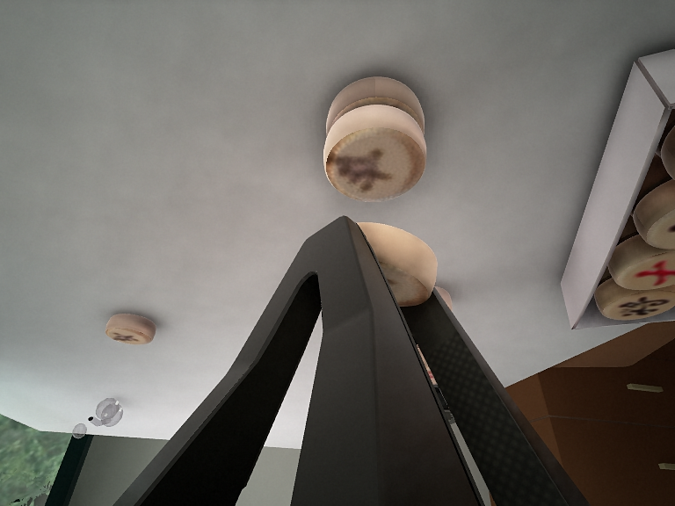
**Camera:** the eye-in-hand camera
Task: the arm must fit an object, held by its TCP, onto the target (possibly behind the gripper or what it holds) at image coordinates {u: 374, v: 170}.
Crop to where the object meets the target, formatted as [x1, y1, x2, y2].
[230, 40, 480, 290]
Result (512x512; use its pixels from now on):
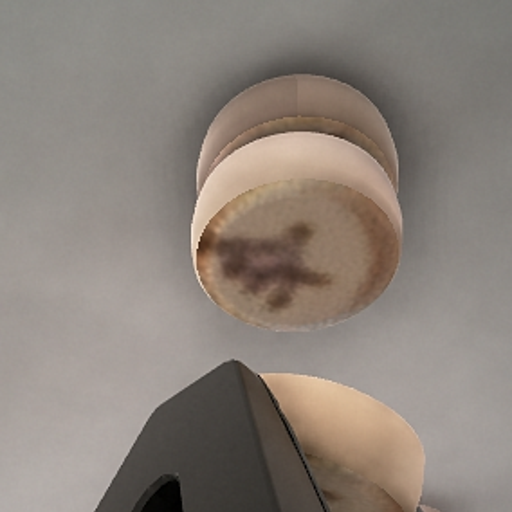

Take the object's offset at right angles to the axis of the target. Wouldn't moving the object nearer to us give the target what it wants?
Yes

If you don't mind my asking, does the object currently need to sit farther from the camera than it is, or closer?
closer

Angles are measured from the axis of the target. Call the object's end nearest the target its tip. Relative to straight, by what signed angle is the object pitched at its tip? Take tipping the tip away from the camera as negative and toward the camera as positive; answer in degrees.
+7°

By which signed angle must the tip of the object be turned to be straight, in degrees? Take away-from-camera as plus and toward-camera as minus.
+7°

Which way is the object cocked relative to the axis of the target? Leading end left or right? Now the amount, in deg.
17° right

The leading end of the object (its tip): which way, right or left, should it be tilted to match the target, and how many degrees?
Left, 17°
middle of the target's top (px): (296, 266)
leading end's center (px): (315, 429)
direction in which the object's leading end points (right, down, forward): [0.30, -0.86, 0.42]
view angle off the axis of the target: 43°
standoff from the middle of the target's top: 18.9 mm
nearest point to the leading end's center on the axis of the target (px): (301, 385)
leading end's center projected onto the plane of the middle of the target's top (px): (309, 313)
